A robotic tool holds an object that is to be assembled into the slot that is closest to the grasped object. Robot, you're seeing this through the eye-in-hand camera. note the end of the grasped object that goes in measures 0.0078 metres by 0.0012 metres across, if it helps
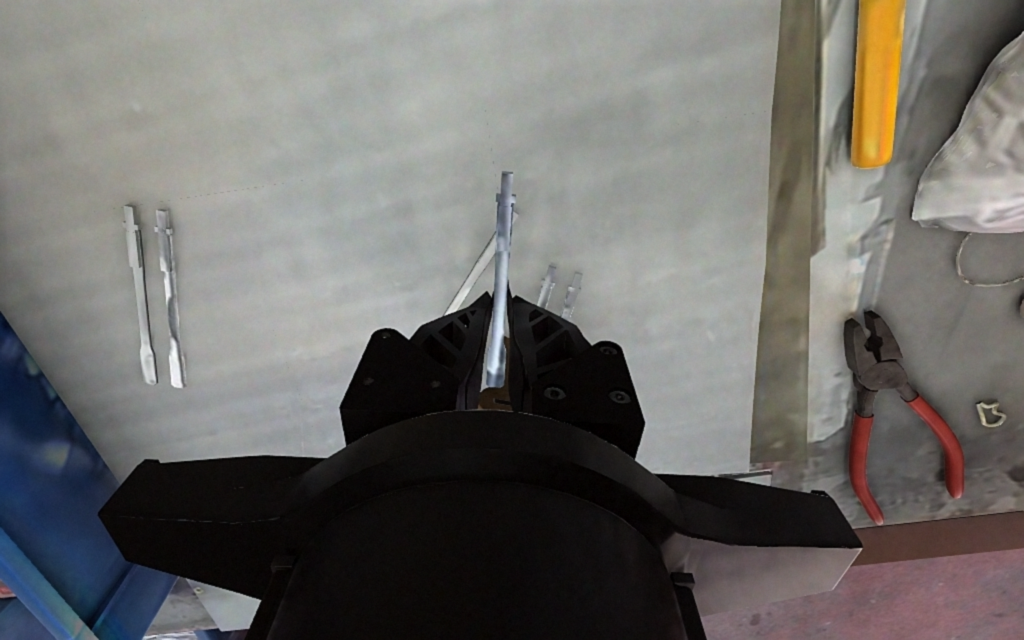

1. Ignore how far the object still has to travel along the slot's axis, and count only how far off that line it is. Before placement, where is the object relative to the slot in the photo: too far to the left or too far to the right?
It's too far to the left.
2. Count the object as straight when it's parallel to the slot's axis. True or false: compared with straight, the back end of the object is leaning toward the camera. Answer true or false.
true
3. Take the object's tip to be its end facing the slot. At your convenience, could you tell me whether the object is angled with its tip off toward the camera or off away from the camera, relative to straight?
Away
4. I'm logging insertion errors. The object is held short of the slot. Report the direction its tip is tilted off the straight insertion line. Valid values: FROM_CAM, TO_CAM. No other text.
FROM_CAM
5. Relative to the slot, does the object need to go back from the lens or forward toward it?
Forward toward the lens, 4 mm.
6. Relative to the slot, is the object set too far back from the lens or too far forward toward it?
Too far back from the lens, 4 mm.
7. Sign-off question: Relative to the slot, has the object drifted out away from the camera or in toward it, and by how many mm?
Out away from the camera, 4 mm
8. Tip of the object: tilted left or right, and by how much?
Right by 8°
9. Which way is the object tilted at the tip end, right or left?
Right
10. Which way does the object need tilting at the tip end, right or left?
Left
